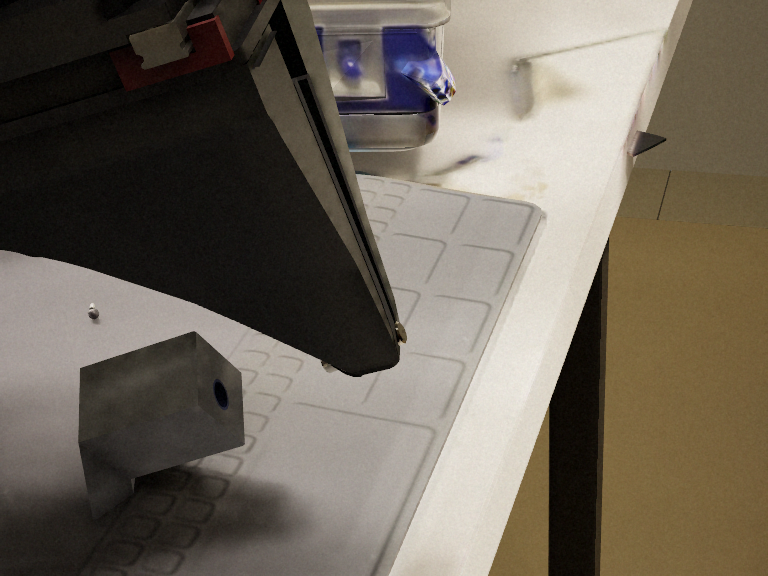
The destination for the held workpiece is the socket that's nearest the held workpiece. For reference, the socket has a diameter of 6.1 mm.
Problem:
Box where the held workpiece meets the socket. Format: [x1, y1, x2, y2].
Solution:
[150, 240, 440, 530]
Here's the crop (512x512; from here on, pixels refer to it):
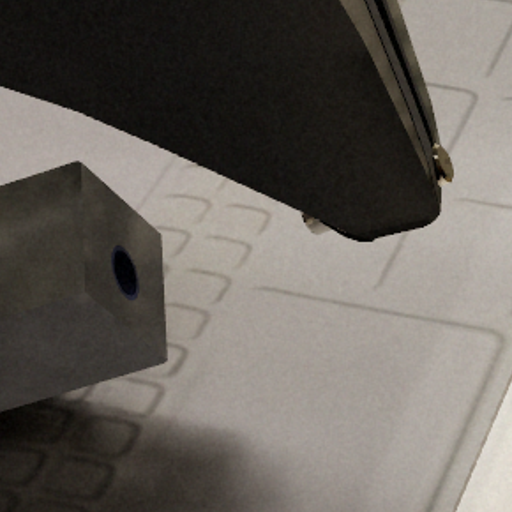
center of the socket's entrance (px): (125,272)
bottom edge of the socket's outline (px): (132,295)
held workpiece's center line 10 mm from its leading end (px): (378,189)
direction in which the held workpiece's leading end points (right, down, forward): [-0.88, 0.36, 0.32]
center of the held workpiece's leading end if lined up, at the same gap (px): (309,216)
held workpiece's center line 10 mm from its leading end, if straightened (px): (381,194)

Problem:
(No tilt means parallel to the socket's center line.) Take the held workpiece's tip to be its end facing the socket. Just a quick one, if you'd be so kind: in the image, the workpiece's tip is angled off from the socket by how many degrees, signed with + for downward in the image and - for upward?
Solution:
+4°
